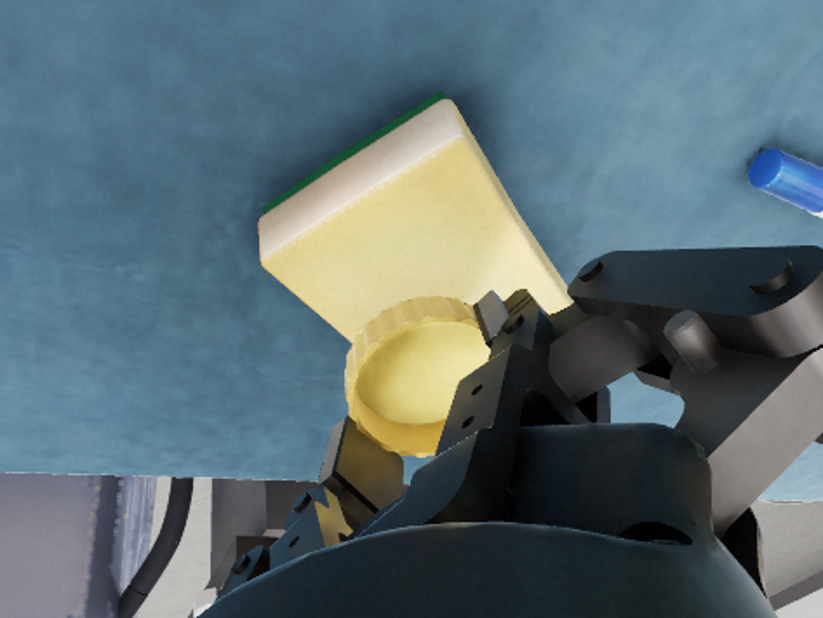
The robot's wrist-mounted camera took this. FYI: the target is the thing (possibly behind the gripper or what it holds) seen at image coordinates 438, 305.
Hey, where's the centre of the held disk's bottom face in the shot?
(424, 364)
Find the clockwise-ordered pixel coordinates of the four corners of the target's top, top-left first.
(247, 269), (461, 132), (588, 332), (424, 412)
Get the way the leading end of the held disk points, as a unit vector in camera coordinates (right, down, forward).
[-0.22, -0.58, 0.79]
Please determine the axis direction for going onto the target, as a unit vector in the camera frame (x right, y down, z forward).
[-0.18, -0.80, 0.57]
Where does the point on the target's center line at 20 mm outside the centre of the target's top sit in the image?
(450, 352)
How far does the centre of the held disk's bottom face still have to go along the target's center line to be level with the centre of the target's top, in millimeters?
30 mm
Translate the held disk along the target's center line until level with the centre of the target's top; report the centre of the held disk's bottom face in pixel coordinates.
(407, 291)
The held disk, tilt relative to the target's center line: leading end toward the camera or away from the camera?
away
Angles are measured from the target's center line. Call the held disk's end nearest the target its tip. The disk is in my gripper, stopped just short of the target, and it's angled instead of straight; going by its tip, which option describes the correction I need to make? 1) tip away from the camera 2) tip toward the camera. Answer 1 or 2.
2
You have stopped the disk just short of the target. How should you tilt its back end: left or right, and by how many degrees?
Left, 5.1°
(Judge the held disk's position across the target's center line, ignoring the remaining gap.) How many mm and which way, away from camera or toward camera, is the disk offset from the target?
10 mm toward the camera.
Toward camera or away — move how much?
10 mm away from the camera.
